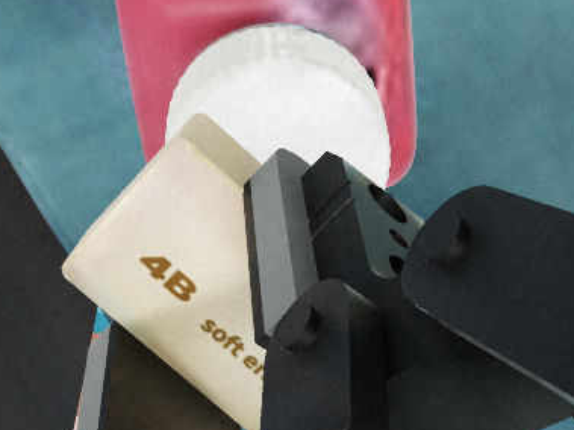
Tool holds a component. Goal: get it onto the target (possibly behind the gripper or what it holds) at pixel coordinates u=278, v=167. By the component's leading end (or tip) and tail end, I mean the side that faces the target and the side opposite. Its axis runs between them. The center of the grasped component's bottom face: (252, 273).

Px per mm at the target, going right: 5.7
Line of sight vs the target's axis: 27°
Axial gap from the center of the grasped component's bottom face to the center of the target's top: 36.8 mm
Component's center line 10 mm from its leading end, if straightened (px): (253, 312)
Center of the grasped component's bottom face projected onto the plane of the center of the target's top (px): (250, 158)
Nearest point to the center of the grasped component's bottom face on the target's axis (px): (286, 283)
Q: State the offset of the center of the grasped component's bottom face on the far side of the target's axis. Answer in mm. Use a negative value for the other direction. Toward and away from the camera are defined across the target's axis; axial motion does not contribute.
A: -1.9
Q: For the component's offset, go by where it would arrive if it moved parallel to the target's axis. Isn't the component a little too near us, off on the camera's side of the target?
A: Yes
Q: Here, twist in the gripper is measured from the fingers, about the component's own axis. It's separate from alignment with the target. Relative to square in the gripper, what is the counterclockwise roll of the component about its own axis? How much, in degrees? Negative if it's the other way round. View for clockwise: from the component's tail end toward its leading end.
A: -1
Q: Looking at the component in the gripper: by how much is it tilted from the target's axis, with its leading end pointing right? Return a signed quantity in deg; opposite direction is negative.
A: 9
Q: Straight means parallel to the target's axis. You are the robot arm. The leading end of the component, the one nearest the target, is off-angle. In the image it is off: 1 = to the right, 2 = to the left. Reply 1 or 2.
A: 1
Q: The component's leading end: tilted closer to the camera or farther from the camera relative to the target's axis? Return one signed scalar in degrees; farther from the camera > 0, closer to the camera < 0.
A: 8
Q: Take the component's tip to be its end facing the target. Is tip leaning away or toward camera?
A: away
